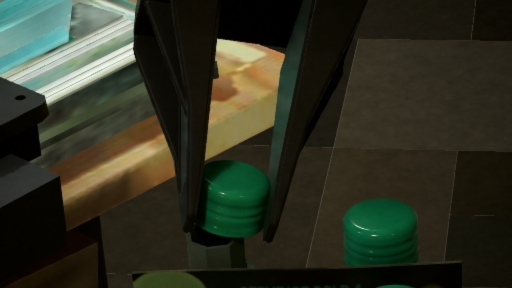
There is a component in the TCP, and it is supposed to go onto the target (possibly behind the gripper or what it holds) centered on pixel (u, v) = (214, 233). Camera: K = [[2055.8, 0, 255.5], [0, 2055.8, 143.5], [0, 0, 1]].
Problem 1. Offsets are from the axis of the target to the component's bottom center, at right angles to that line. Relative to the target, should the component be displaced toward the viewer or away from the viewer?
Toward the viewer

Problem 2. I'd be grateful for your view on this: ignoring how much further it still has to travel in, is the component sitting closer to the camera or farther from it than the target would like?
farther

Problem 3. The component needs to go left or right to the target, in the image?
Left

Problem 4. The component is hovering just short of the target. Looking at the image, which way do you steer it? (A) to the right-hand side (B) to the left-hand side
B

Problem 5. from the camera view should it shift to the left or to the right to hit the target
to the left

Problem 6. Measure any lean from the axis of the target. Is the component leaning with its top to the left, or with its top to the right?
Top to the right
